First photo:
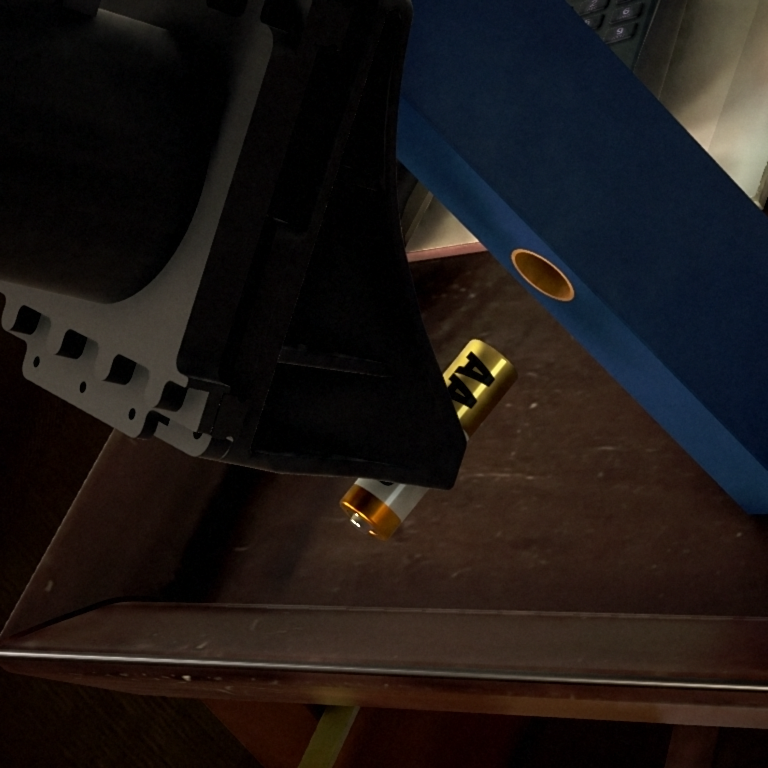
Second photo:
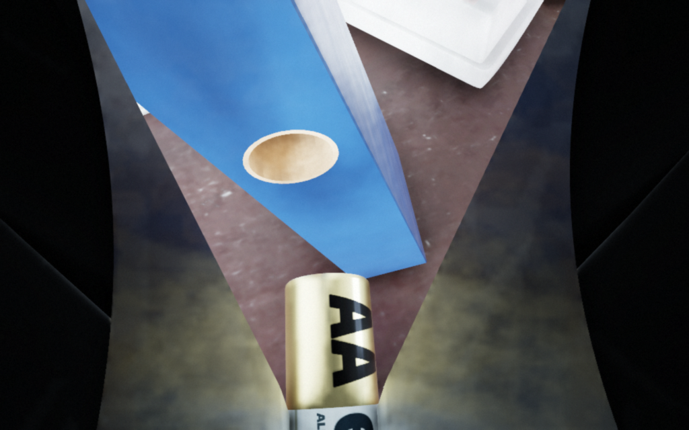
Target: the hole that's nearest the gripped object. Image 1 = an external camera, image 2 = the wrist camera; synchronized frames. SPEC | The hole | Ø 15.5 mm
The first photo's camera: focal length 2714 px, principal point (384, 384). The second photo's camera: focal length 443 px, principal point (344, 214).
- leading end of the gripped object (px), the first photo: (495, 357)
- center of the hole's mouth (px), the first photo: (542, 275)
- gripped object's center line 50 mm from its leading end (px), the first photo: (358, 526)
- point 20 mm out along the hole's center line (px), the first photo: (493, 339)
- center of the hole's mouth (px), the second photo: (291, 159)
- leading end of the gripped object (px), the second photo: (327, 282)
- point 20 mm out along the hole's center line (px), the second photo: (306, 261)
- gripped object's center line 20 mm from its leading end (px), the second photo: (333, 415)
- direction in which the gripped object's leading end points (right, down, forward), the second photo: [-0.06, -0.93, 0.37]
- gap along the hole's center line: 24 mm
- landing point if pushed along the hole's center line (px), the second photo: (307, 161)
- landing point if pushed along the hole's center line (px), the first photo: (554, 281)
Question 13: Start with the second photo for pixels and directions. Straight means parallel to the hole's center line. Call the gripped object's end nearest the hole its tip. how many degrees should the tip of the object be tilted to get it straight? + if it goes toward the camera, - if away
-3°
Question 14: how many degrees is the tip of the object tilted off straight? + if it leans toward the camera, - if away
+3°
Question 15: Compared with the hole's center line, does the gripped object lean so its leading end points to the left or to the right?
right
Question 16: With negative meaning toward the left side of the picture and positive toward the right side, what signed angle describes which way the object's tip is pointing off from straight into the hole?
+6°
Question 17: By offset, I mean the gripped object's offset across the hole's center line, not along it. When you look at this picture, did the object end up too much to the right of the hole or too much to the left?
right
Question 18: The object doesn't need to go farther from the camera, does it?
No, it doesn't.
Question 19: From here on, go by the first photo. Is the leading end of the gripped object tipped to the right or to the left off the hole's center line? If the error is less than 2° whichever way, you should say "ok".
ok
